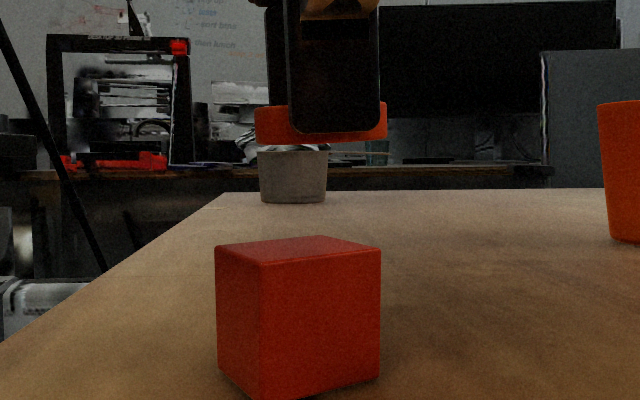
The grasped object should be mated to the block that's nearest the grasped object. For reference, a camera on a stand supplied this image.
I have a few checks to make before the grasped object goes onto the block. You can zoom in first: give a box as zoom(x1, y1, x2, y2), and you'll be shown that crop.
zoom(110, 50, 420, 360)
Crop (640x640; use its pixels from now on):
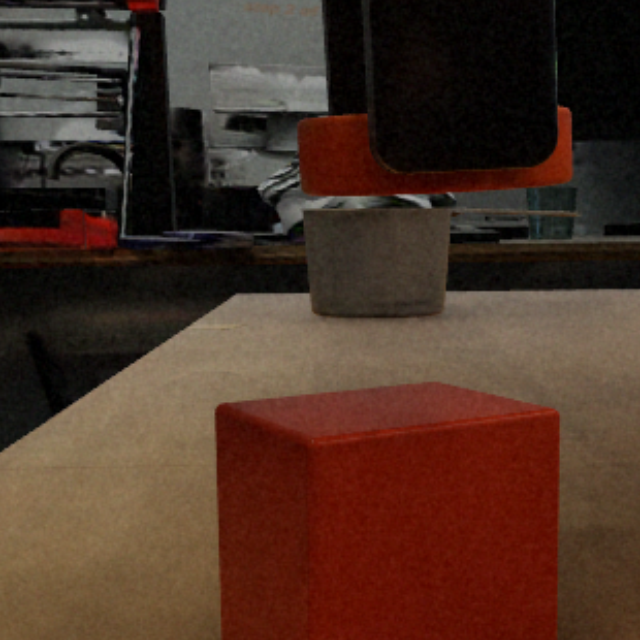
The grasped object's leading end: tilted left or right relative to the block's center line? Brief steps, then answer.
Leading end at (436, 187)
10 mm back along its center line: (433, 113)
If it were straight, that would be at (436, 114)
The difference has a component of 3.0 px left
At about 7.36 px/mm, that's 3.0 / 7.36 = 0.4 mm
Its top leans asin(0.4 / 10) = 2° that way, so its leading end points right
=> Right
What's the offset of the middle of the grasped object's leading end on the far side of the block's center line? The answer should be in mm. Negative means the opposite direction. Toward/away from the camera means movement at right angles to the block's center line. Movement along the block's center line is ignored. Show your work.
Leading end at (436, 187), block at (383, 404)
Gap along the axis ≈ 26.3 mm
Pushed straight on, it lands at (438, 378)
Its miss has a component of 24.5 px to the far side
Scale that way ≈ 1.14 px/mm
Offset = 24.5 / 1.14 = 21.5 mm
=> 21.5
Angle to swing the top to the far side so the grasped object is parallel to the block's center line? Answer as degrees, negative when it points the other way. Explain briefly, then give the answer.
If it were straight, the grasped object would be seen about 91° from end-on
It's seen about 88° from end-on
Its top leans 91 - 88 = 3° to the near side, so its leading end points to the far side
=> 3
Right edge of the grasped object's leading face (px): (572, 181)
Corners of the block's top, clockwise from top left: (211, 400), (438, 380), (564, 407), (309, 436)
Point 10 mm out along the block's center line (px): (382, 321)
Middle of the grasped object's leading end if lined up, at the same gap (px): (380, 184)
